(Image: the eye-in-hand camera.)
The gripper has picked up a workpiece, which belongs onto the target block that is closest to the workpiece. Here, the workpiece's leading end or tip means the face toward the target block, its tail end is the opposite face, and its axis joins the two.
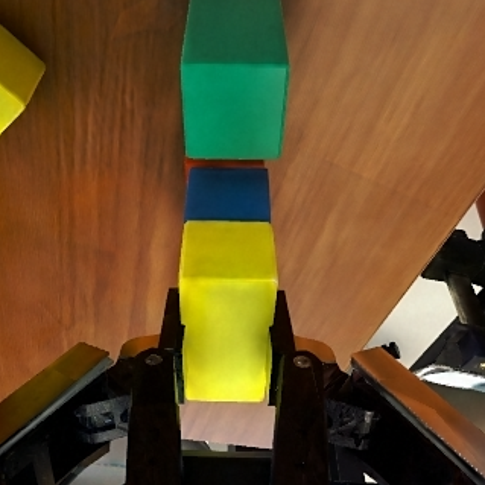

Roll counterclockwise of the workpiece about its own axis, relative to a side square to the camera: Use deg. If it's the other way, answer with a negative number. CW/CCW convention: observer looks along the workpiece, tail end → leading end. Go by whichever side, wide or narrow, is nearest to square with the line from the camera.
-1
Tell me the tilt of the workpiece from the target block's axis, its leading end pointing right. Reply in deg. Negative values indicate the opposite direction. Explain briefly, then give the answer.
Leading end at [226, 286]
20 mm back along its center line: [225, 327]
If it were straight, that would be at [225, 331]
The difference has a component of 0.1 px right
At about 2.96 px/mm, that's 0.1 / 2.96 = 0.0 mm
Its tail end leans asin(0.0 / 20) = 0° that way
Final answer: 0
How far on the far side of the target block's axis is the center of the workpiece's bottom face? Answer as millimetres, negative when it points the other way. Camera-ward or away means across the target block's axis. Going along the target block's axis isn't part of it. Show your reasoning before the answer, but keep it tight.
Leading end at [226, 286], target block at [226, 281]
Gap along the axis ≈ 4.1 mm
Pushed straight on, it lands at [226, 278]
Its miss has a component of 3.1 px towards the camera
Scale that way ≈ 1.8 px/mm
Offset = 3.1 / 1.8 = 1.7 mm
Final answer: -1.7
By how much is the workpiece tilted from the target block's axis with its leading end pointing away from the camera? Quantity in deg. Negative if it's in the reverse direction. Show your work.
Leading end at [226, 286]
20 mm back along its center line: [225, 327]
If it were straight, that would be at [225, 331]
The difference has a component of 3.5 px towards the camera
At about 1.77 px/mm, that's 3.5 / 1.77 = 2.0 mm
Its tail end leans asin(2.0 / 20) = 6° that way, so its leading end points away from the camera
Final answer: 6
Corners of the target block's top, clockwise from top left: [182, 219], [272, 221], [260, 330], [189, 329]
